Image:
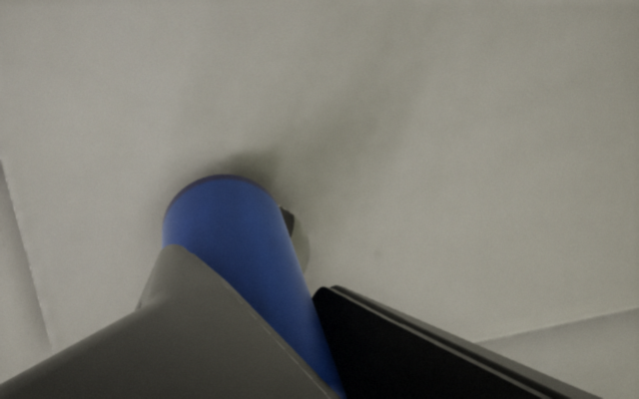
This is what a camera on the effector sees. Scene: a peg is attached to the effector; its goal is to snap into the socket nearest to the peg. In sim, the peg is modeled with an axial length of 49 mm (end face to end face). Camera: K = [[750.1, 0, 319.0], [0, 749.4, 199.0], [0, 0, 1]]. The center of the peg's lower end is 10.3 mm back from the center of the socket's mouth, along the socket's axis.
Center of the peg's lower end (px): (223, 228)
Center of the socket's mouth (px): (255, 254)
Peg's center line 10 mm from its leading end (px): (228, 264)
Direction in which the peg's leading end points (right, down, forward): [-0.19, -0.40, 0.90]
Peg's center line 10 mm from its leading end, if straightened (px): (230, 258)
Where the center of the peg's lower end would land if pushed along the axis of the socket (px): (217, 203)
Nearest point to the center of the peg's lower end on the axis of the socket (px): (264, 283)
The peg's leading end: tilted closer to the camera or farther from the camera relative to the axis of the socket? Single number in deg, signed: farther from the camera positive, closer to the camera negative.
-4
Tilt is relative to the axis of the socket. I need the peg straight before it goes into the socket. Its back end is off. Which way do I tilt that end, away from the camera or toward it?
Toward the camera.
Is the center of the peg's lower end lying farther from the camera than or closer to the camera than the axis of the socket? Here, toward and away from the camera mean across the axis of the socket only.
Closer
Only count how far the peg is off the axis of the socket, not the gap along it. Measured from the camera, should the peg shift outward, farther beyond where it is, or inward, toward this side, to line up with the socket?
Outward
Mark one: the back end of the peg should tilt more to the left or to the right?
right
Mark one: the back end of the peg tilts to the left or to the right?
left
